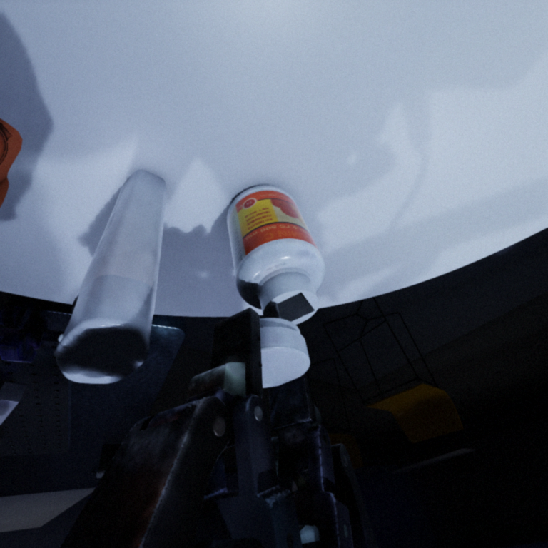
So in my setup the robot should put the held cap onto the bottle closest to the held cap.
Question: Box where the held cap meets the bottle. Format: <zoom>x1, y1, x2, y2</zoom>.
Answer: <zoom>170, 230, 350, 410</zoom>
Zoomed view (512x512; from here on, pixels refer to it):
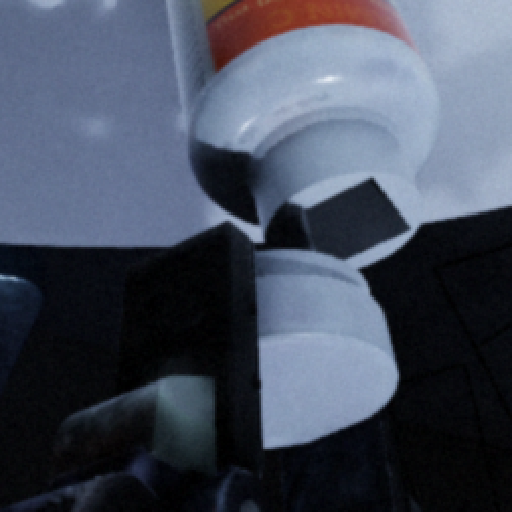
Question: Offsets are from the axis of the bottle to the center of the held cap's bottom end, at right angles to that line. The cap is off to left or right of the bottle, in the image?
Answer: Left
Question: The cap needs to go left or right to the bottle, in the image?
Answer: Right
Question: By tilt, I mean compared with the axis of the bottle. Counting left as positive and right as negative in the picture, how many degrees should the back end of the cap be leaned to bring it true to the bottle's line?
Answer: -4°
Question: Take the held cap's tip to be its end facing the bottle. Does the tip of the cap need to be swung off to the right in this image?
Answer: No.
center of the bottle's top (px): (345, 227)
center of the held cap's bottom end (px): (269, 311)
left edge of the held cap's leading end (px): (170, 330)
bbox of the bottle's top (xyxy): [265, 172, 423, 274]
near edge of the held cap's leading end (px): (249, 253)
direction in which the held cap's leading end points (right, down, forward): [-0.13, -0.70, 0.71]
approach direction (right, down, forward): [-0.20, -0.70, 0.68]
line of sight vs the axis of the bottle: 56°
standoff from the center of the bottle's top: 14.9 mm
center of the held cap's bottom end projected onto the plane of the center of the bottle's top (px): (255, 243)
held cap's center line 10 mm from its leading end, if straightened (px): (280, 362)
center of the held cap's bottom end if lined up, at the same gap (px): (365, 292)
